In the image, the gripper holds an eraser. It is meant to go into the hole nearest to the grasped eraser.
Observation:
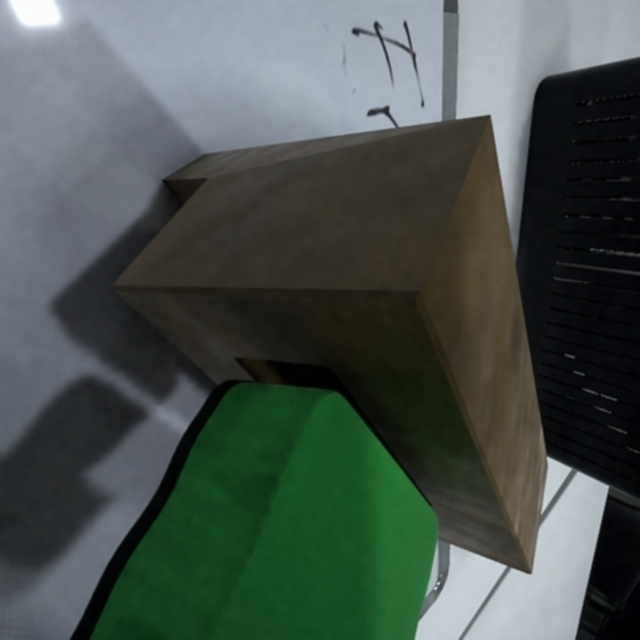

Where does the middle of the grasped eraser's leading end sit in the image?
[349, 452]
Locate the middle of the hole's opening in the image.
[345, 440]
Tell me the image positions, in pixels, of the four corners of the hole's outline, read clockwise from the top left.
[226, 352], [332, 368], [433, 507], [352, 480]
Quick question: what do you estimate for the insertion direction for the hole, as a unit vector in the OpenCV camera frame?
[0.41, -0.77, 0.48]
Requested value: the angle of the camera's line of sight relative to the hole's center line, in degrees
74°
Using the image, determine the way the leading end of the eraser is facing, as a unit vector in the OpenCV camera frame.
[0.39, -0.77, 0.50]
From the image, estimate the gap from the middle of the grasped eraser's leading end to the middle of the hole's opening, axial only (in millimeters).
3.6 mm
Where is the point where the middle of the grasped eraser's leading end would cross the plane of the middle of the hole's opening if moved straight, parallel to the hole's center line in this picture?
[357, 433]
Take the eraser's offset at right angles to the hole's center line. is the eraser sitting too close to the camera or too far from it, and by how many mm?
too close to the camera, 7.7 mm
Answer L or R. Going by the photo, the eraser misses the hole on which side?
R
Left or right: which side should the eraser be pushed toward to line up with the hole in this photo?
left
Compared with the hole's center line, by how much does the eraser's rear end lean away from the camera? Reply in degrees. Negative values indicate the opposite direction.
-1
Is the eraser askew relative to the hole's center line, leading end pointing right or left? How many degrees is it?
left, 2°
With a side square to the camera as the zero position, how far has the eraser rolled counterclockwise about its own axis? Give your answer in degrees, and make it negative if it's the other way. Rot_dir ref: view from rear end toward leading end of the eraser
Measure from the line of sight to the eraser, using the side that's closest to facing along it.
31
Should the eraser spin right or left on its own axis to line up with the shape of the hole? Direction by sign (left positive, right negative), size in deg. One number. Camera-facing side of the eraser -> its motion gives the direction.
-1
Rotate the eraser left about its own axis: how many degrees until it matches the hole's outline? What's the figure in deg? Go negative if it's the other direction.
-1
